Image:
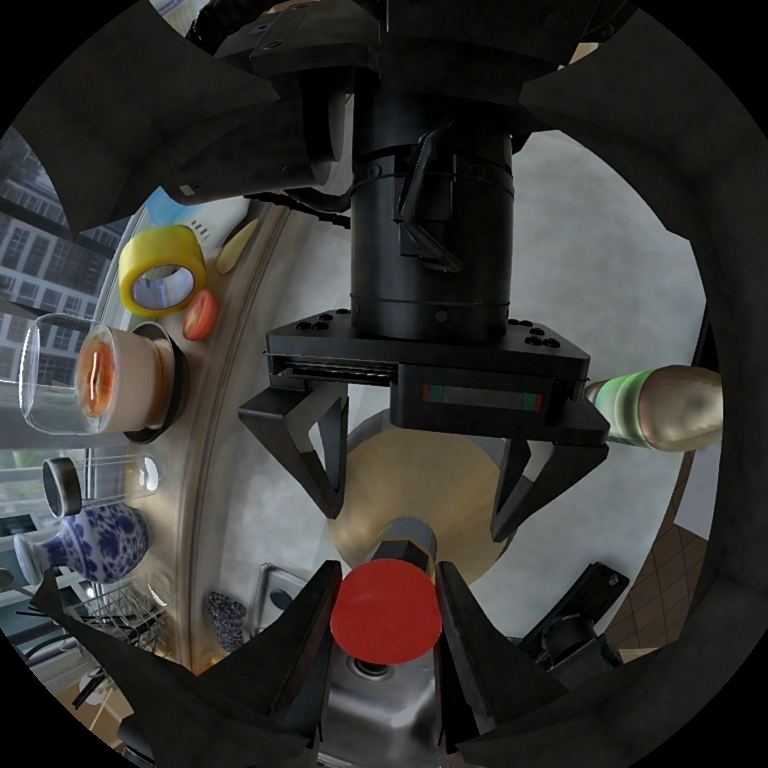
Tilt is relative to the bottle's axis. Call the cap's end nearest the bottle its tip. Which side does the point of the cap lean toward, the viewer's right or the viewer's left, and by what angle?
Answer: The viewer's left, 11°
